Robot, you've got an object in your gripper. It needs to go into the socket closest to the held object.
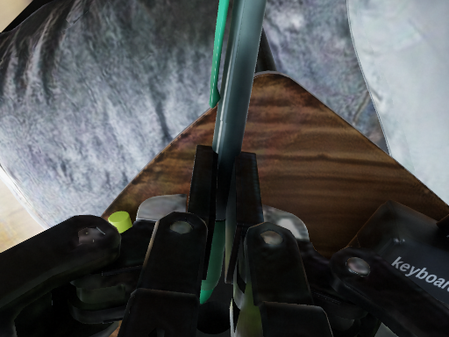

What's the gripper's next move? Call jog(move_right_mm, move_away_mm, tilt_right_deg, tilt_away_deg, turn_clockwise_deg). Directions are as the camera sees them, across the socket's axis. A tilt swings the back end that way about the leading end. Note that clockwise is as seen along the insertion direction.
jog(4.4, -5.8, -8, 5, 0)
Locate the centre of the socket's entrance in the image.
(213, 317)
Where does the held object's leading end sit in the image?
(201, 302)
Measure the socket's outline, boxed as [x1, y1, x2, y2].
[192, 301, 234, 334]
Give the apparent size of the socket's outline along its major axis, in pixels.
42
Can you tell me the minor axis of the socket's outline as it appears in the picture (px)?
33
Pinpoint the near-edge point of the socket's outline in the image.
(214, 334)
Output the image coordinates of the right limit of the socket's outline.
(234, 315)
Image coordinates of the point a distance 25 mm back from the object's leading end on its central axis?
(209, 256)
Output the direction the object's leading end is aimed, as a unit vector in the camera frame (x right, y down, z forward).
[-0.14, 0.85, 0.51]
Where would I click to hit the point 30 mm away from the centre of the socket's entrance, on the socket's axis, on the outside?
(211, 256)
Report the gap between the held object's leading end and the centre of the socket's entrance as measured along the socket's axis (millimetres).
2.4
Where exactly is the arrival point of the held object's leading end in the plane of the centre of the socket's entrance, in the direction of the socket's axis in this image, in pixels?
(202, 306)
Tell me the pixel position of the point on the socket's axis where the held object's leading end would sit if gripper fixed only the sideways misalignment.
(213, 312)
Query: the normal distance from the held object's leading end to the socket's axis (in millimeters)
7.3
